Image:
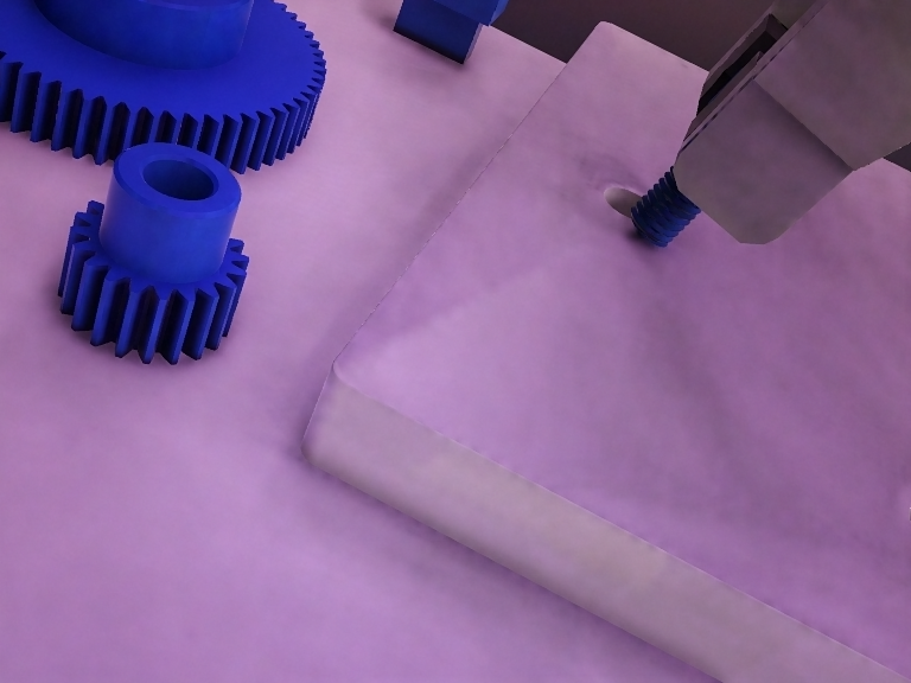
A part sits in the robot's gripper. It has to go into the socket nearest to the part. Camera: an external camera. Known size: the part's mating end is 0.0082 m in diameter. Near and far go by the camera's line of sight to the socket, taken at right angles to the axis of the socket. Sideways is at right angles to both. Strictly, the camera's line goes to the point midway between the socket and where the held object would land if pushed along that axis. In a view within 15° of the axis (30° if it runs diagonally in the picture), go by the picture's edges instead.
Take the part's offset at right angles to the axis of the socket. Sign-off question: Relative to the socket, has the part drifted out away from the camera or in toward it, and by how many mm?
In toward the camera, 7.6 mm
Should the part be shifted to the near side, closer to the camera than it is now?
No
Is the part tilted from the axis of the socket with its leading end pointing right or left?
Left
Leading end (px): (648, 227)
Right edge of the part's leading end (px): (667, 245)
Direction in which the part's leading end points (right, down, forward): [-0.58, 0.61, 0.54]
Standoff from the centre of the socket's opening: 1.3 mm
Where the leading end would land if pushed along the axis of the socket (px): (644, 234)
